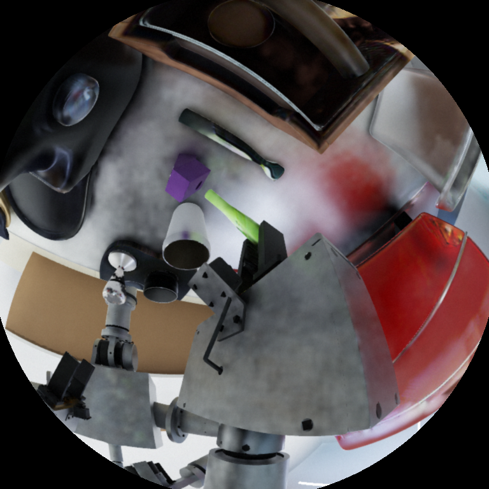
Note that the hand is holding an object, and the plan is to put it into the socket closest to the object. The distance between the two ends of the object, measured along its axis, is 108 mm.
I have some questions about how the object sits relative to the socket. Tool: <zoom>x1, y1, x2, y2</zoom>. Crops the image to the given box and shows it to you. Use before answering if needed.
<zoom>160, 140, 260, 240</zoom>
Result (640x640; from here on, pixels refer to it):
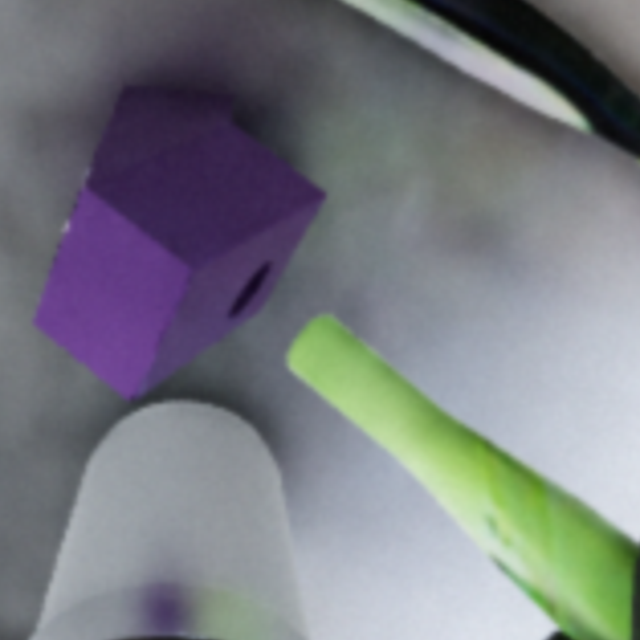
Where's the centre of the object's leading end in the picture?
(300, 333)
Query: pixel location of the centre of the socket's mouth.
(250, 290)
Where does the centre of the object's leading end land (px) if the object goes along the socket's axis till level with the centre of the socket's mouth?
(251, 295)
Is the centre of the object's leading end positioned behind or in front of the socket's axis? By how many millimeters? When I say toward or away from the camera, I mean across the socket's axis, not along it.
Unclear from this view: somewhere between 7.0 mm in front and 6.0 mm behind. I'd look again from closer, or from another side.
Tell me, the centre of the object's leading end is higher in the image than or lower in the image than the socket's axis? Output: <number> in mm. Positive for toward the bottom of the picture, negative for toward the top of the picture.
0.6
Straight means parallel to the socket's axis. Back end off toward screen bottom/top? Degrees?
Toward screen bottom, 2°
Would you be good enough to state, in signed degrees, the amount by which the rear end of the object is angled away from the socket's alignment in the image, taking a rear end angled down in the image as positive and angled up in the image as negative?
+2°
